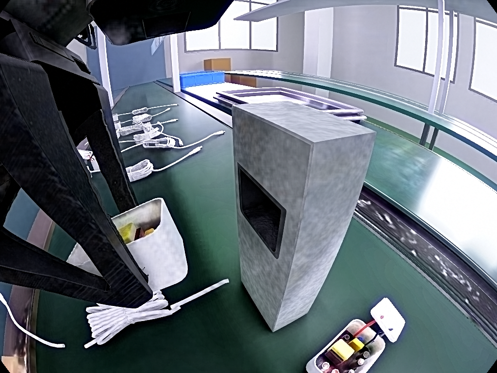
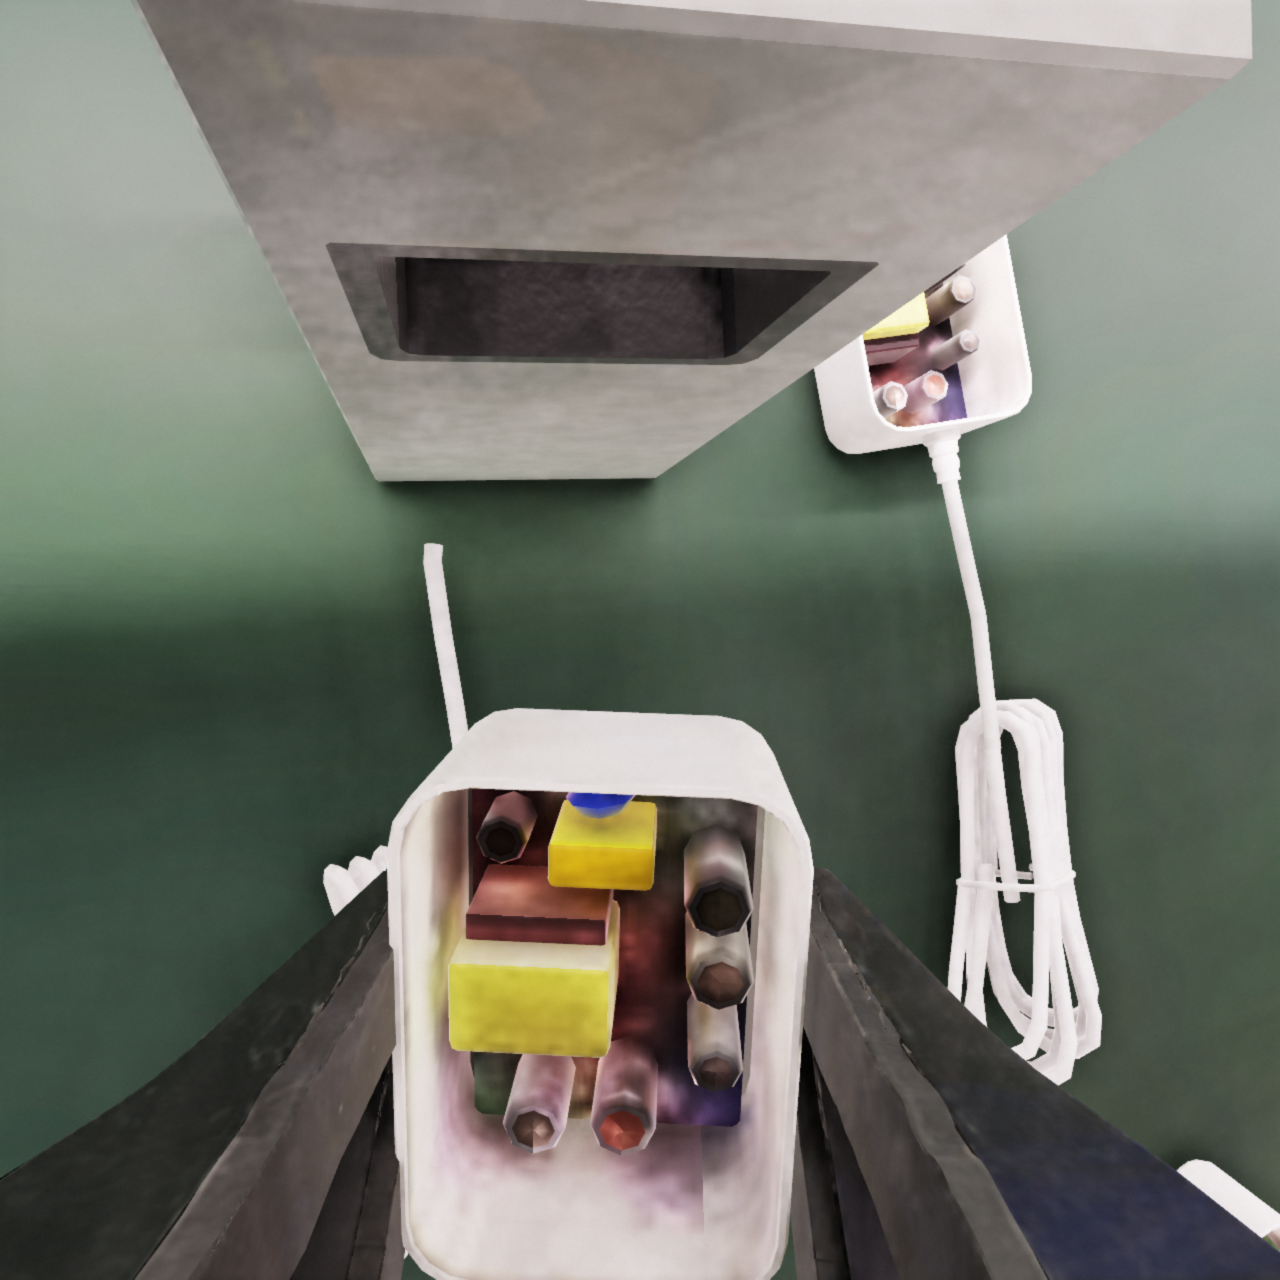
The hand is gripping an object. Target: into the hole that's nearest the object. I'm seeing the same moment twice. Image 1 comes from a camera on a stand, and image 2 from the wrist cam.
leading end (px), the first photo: (175, 232)
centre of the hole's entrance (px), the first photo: (257, 210)
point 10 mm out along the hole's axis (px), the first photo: (237, 216)
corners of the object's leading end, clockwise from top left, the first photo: (163, 196), (184, 237), (192, 274), (162, 225)
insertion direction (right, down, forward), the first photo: [0.89, -0.25, 0.37]
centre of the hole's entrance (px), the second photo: (589, 317)
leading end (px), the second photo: (610, 735)
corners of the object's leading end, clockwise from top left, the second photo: (481, 695), (756, 706), (781, 788), (418, 774)
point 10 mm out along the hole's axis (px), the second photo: (593, 427)
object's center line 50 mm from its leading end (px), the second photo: (600, 1208)
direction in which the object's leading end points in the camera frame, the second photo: [0.03, -0.98, -0.20]
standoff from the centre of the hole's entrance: 38 mm
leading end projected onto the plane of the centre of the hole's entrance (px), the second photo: (593, 310)
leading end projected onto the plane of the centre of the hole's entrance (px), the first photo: (257, 207)
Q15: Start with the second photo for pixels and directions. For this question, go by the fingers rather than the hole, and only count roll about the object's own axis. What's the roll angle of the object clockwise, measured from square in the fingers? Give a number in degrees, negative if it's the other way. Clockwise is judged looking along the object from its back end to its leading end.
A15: -3
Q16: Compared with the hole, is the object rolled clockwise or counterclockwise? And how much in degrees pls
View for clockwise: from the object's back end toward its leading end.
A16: counterclockwise, 14°
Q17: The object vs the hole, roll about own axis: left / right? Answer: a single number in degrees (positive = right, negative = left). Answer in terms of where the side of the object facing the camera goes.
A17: -14
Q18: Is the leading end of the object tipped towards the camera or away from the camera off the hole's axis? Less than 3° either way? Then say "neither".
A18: towards
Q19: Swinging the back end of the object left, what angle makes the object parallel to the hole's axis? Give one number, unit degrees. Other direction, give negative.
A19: -4
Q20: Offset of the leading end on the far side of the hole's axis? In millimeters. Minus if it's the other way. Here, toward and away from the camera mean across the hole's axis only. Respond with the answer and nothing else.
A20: -2
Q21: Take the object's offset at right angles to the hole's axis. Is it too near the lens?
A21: Yes
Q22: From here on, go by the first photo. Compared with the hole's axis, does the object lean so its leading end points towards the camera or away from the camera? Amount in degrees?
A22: towards, 9°
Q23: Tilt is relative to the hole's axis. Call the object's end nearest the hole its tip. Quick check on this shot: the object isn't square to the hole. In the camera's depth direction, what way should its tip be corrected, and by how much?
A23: Away from the camera, 9°
